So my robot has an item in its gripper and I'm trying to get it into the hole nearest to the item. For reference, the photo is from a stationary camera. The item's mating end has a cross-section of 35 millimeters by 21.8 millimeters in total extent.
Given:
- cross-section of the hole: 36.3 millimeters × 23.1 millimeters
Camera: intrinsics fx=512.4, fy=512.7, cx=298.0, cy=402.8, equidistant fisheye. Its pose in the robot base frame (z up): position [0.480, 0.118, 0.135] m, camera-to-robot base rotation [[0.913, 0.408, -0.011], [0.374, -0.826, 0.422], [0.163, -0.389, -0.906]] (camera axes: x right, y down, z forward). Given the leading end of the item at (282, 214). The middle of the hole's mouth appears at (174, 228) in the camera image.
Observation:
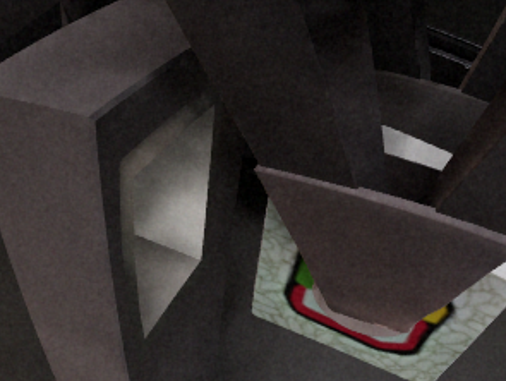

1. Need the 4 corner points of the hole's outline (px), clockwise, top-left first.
(129, 180), (216, 102), (202, 258), (142, 341)

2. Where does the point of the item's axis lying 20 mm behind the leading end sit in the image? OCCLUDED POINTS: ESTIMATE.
(393, 259)

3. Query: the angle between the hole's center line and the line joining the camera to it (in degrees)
69

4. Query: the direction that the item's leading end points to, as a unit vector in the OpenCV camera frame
[-0.92, -0.39, -0.01]

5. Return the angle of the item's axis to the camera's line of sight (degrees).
81

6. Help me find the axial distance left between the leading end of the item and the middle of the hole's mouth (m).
0.0146

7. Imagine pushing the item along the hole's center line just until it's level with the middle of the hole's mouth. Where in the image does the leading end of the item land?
(205, 185)

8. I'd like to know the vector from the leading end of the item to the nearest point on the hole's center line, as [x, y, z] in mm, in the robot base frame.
[0.0, -10.7, -1.0]

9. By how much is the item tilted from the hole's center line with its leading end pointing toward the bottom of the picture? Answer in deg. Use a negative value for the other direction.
1

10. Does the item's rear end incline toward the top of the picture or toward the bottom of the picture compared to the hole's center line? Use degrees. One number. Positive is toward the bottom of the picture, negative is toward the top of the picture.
-1

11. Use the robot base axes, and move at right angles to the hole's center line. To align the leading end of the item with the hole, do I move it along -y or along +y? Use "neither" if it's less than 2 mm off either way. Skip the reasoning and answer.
-y

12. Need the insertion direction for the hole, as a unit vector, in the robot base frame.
[-1.00, 0.00, 0.00]

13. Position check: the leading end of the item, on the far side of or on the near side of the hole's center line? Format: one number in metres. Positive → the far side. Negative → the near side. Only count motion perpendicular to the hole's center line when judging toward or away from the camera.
0.0062

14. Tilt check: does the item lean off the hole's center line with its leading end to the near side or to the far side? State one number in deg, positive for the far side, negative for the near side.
-1

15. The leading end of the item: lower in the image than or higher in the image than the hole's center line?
higher

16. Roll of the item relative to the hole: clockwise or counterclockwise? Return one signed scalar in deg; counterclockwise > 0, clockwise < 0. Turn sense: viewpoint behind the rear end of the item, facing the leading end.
7

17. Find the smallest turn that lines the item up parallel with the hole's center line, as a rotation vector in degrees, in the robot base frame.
[0, 0, -2]
